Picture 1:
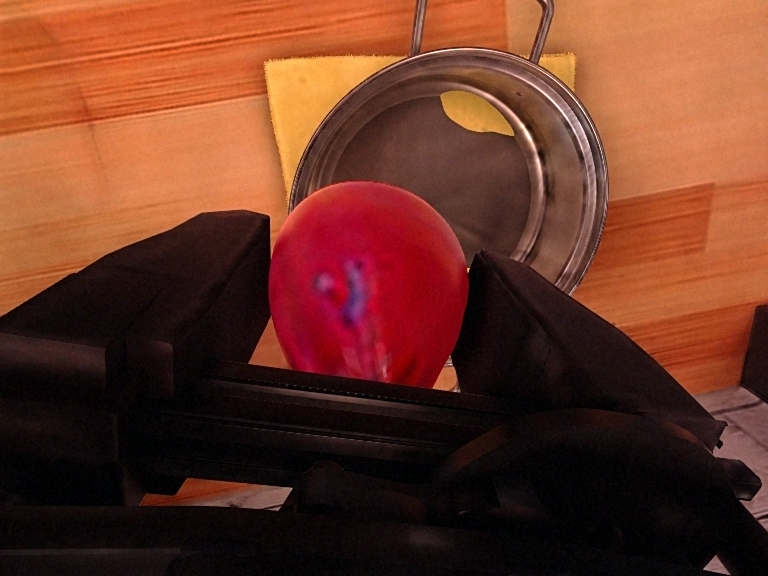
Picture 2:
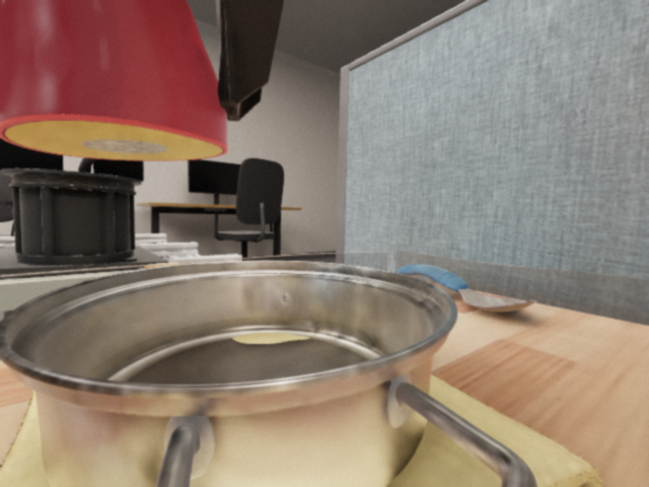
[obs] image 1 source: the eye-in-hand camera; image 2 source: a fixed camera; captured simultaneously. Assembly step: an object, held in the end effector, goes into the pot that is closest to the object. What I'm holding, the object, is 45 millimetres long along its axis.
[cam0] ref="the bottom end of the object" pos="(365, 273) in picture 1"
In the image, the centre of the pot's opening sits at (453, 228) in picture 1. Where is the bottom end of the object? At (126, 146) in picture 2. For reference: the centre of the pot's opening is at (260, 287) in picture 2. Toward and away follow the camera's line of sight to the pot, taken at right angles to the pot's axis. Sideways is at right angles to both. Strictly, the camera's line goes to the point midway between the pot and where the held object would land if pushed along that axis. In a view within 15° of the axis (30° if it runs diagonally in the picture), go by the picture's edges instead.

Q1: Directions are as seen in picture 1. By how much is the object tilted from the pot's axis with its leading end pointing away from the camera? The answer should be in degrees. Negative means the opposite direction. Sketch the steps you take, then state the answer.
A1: Leading end at (365, 273)
30 mm back along its center line: (368, 336)
If it were straight, that would be at (378, 336)
The difference has a component of 5.4 px towards the camera
At about 5.31 px/mm, that's 5.4 / 5.31 = 1.0 mm
Its rear end leans asin(1.0 / 30) = 2° that way, so its leading end points away from the camera
So: 2

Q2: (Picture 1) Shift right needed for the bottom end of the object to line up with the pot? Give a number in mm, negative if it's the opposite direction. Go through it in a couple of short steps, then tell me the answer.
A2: Leading end at (365, 273), pot at (453, 228)
Gap along the axis ≈ 33.8 mm
Pushed straight in, it lands at (356, 234)
Its miss has a component of 85.5 px left
Scale that way ≈ 3.28 px/mm
Offset = 85.5 / 3.28 = 26.1 mm
So: 26.1

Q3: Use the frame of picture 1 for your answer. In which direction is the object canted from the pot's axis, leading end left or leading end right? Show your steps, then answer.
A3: Leading end at (365, 273)
30 mm back along its center line: (368, 336)
If it were straight, that would be at (378, 336)
The difference has a component of 8.3 px left
At about 5.86 px/mm, that's 8.3 / 5.86 = 1.4 mm
Its rear end leans asin(1.4 / 30) = 3° that way, so its leading end points right
So: right
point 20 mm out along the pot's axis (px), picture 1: (473, 248)
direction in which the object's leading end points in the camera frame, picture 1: [-0.06, -0.38, 0.92]
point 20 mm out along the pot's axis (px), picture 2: (261, 214)
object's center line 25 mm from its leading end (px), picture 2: (113, 22)
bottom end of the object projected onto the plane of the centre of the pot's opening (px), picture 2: (131, 300)

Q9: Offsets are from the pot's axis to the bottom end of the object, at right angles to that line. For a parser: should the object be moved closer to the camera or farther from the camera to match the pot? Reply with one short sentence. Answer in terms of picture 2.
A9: It should be moved farther from the camera.

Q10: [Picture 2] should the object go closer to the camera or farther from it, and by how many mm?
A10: farther from the camera, 4.7 mm

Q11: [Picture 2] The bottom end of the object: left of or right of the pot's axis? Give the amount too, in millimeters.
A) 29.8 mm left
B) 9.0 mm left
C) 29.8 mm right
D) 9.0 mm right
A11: A

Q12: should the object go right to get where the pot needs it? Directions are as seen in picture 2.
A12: yes

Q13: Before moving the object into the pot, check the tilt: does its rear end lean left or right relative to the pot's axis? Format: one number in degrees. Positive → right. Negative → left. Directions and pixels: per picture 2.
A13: -3

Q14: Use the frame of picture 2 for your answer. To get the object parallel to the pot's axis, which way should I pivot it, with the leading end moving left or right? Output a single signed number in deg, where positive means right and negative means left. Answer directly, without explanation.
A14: -3
